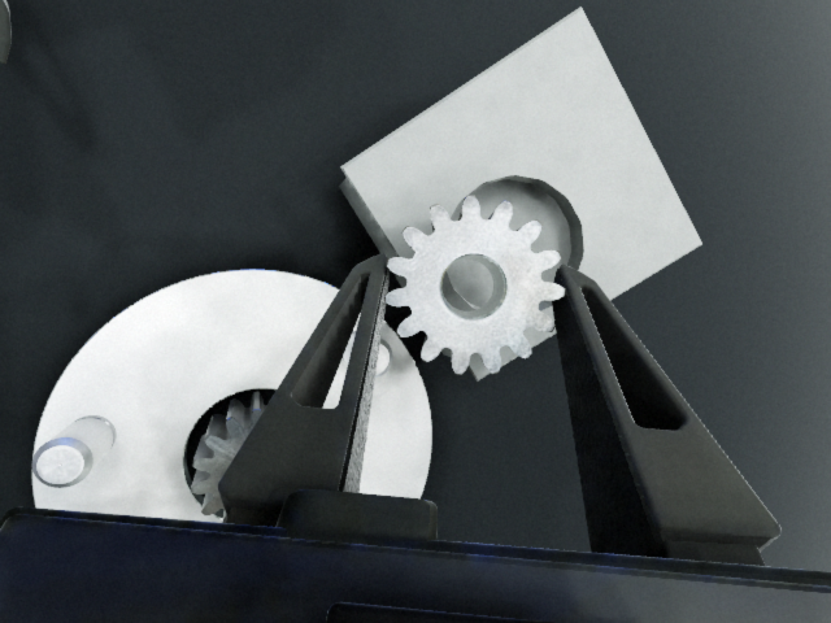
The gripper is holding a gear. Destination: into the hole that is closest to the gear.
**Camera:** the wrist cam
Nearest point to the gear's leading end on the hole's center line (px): [527, 251]
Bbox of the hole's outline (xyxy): [442, 175, 583, 318]
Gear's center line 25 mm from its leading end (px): [473, 286]

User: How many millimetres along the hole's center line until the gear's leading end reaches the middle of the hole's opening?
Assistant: Unclear when looking along the axis: about 8 to 24 mm. A side view would settle it.
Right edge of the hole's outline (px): [584, 249]
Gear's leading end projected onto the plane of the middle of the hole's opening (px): [460, 279]
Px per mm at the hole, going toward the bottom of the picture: 3.1

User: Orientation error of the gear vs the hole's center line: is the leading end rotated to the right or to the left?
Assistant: Right

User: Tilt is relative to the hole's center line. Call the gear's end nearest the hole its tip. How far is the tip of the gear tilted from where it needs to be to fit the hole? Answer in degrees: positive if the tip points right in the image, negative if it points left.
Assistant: +5°
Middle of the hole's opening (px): [513, 249]
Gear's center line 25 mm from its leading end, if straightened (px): [481, 298]

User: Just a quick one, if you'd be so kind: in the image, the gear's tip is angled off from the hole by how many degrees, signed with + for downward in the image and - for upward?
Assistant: +6°

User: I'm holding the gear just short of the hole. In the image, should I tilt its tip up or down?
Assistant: Up

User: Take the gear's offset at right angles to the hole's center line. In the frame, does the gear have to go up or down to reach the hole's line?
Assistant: It has to go up in the frame.

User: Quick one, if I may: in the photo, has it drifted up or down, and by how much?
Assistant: Down, 10 mm
